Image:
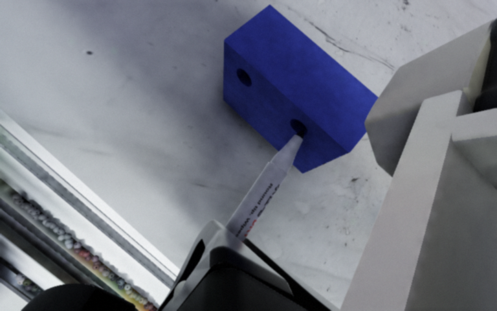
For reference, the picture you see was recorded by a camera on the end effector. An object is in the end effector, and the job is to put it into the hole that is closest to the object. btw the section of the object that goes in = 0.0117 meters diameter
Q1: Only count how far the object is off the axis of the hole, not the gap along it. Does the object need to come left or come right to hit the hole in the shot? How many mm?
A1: Left, 3.4 mm
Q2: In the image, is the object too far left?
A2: No
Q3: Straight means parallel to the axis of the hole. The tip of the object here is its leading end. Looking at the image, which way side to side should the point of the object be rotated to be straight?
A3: Right
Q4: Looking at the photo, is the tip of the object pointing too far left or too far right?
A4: It's pointing too far left.
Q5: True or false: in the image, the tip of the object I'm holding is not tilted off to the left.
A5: False
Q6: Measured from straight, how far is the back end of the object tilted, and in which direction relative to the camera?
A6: 10°, away from the camera
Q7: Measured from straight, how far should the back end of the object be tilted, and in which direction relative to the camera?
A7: 10°, toward the camera
